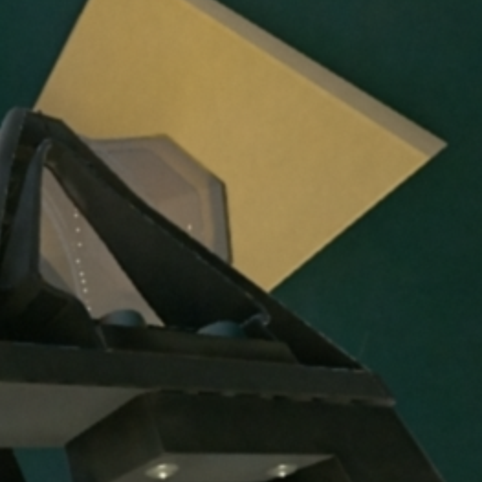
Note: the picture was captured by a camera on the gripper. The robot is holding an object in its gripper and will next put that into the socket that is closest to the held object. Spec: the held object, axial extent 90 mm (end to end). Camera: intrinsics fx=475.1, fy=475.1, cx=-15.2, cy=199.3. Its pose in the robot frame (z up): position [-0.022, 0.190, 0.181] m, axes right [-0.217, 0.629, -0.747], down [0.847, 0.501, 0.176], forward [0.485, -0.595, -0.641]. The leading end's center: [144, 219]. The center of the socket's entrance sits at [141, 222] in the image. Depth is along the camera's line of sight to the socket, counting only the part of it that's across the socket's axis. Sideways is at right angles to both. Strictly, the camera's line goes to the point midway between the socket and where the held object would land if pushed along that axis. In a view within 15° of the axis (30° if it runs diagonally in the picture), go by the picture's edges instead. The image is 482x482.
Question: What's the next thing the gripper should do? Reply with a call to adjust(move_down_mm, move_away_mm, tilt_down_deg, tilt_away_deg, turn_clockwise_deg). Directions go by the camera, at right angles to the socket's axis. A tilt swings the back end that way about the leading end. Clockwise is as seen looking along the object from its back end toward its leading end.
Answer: adjust(0.7, 3.8, 0, -1, 0)
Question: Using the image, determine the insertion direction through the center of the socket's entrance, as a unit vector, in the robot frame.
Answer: [0.00, 0.00, -1.00]
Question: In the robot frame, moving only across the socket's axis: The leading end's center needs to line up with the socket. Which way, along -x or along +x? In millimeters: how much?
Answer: 3.4 mm +x
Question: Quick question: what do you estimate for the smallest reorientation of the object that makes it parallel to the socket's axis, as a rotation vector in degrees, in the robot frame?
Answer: [-1, 0, 0]
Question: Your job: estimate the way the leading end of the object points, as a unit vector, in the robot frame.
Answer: [0.00, 0.01, -1.00]
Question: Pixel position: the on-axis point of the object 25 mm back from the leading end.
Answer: [107, 232]
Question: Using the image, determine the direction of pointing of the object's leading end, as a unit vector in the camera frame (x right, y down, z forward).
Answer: [0.76, -0.17, 0.63]
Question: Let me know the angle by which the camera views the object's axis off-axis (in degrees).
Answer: 33.6
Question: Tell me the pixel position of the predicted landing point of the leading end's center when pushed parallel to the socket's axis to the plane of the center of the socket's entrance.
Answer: [148, 217]
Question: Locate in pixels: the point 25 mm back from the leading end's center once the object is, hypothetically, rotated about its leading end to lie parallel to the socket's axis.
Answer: [107, 233]
